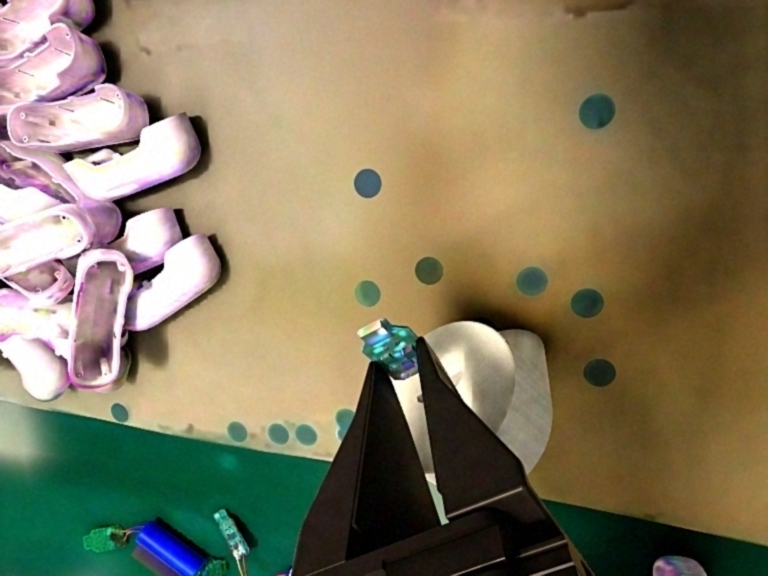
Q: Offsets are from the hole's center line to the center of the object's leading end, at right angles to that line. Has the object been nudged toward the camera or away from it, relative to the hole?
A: Toward it
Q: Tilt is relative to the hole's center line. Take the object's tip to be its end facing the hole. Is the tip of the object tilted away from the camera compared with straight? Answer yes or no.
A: yes
